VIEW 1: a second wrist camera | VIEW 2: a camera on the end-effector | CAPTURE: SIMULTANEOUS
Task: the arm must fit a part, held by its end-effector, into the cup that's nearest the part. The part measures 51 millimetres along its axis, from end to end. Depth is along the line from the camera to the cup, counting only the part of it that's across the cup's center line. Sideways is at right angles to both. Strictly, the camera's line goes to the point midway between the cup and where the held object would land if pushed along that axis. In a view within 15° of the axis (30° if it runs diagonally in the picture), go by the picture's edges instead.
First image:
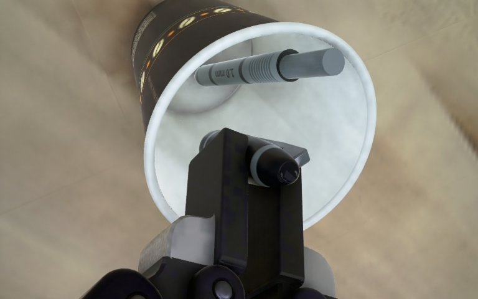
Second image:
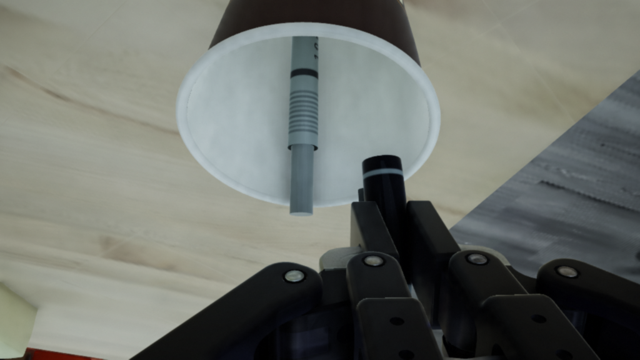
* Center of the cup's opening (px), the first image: (268, 146)
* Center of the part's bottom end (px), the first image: (217, 149)
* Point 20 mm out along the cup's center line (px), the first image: (291, 174)
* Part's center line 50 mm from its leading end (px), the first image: (288, 171)
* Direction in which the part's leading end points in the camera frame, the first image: [-0.37, -0.10, 0.92]
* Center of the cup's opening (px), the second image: (308, 135)
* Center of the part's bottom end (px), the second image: (381, 160)
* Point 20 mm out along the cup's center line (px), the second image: (305, 183)
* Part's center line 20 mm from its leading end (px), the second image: (387, 221)
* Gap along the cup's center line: 12 mm
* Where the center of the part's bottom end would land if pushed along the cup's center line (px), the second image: (380, 133)
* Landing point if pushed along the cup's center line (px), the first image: (207, 133)
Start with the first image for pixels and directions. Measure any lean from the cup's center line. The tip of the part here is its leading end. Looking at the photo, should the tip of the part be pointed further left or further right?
It should be pointed further right.
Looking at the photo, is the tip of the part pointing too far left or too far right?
It's pointing too far left.
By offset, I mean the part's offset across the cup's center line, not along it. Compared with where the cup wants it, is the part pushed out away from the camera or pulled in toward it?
Pulled in
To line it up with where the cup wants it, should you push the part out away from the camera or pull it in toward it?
Push out
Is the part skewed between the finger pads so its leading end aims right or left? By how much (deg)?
Right, 2°
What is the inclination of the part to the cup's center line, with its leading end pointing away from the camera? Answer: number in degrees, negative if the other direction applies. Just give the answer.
16
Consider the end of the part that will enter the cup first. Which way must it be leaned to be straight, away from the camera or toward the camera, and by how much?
Toward the camera, 16°
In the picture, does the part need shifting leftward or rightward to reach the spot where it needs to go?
It needs shifting rightward.
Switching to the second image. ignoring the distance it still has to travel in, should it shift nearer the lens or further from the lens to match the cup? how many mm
further from the lens, 1 mm
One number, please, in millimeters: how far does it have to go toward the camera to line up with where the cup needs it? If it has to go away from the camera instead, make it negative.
-1 mm
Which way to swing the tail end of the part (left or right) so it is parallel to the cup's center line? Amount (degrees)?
Left, 5°
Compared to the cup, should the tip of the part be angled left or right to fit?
Right.
